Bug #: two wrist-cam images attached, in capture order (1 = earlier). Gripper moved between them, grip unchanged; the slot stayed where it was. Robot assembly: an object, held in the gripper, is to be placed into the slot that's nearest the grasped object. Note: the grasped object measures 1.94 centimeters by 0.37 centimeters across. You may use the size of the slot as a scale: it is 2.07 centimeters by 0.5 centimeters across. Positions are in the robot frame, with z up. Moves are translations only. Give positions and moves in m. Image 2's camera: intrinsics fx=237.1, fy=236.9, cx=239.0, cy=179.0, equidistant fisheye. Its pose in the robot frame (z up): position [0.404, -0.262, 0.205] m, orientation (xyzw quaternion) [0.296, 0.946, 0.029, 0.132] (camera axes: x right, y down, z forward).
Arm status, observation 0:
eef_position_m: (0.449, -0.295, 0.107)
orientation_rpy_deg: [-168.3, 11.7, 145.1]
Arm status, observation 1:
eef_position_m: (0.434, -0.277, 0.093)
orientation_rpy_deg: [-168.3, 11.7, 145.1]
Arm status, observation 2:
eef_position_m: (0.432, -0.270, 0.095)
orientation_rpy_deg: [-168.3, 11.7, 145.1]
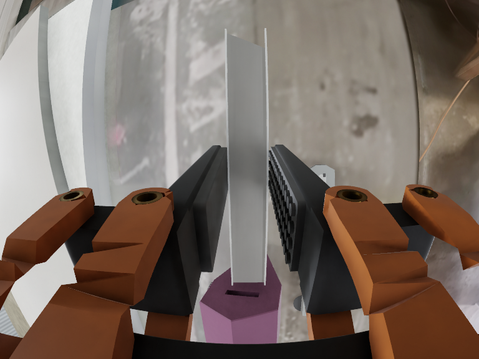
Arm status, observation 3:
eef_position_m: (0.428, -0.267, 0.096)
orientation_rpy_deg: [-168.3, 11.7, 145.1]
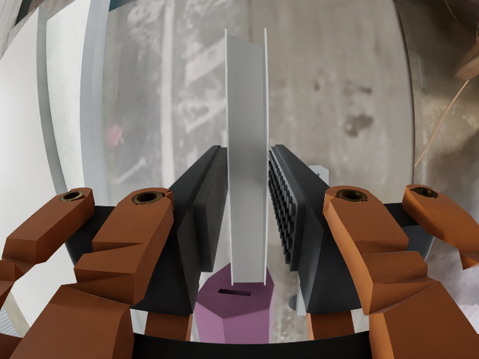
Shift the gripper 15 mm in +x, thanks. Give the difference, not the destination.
(0.015, 0.000, 0.000)
